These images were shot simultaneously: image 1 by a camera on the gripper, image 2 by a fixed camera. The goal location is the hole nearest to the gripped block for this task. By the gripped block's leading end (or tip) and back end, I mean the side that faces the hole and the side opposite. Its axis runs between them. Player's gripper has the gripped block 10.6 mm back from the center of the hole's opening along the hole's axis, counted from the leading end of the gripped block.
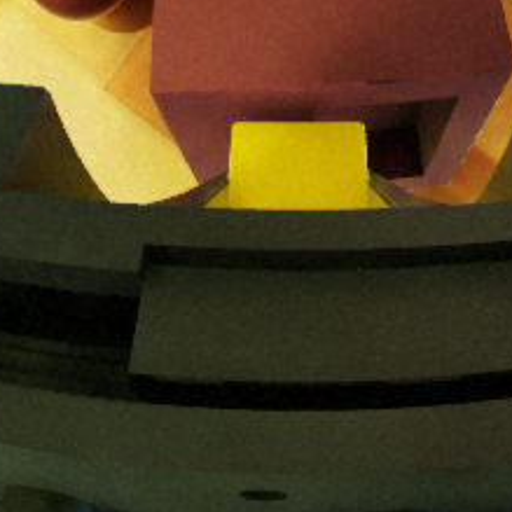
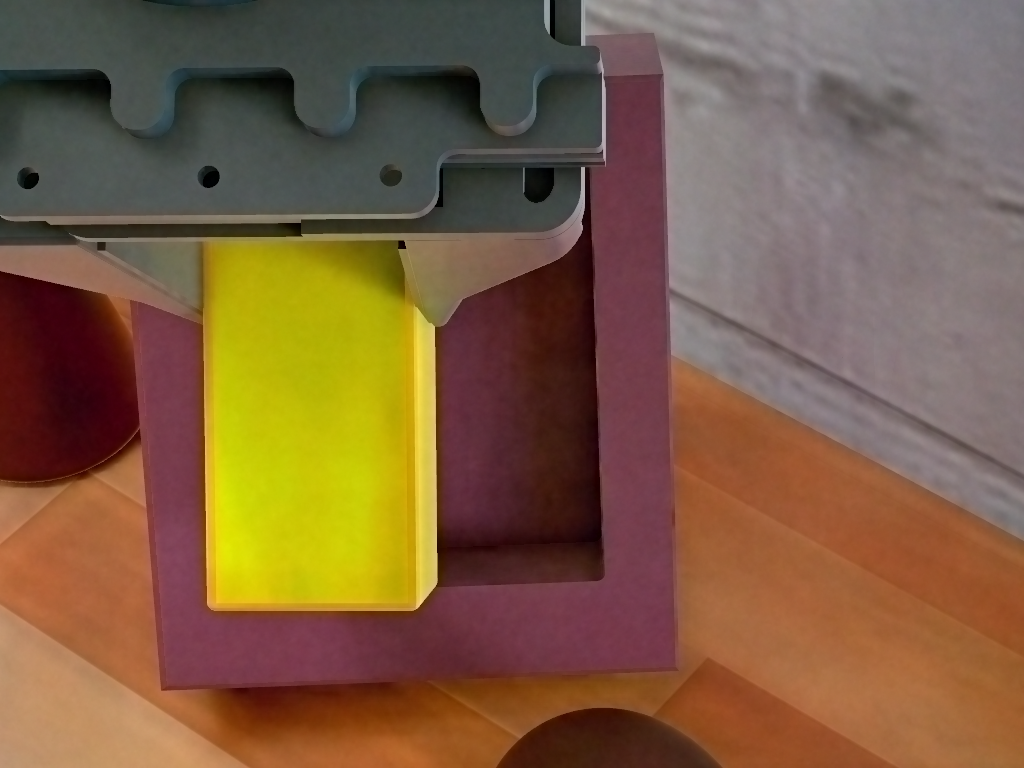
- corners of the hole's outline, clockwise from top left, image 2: (360, 171), (591, 161), (605, 580), (383, 589)
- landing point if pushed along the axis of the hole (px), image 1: (296, 149)
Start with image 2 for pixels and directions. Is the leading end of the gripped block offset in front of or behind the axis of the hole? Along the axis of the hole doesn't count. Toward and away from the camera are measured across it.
in front
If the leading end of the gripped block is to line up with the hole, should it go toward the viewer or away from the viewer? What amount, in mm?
2 mm away
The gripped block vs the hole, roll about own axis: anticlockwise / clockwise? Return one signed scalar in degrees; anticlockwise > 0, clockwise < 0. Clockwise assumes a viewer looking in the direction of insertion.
-1
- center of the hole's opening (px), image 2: (485, 380)
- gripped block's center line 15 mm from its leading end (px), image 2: (321, 383)
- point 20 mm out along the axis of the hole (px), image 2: (484, 423)
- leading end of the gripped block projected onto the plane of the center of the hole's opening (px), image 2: (339, 356)
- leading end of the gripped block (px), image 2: (335, 378)
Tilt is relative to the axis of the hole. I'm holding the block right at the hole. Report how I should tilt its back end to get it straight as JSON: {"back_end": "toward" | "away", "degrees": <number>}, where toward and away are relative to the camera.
{"back_end": "away", "degrees": 14}
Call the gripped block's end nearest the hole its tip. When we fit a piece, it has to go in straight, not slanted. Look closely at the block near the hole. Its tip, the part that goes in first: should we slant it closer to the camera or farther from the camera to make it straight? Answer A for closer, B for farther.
A
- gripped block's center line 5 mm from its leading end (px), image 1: (299, 205)
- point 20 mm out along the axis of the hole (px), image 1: (386, 221)
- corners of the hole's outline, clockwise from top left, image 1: (314, 109), (460, 95), (423, 176), (315, 186)
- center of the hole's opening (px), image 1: (377, 148)
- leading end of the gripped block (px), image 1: (299, 188)
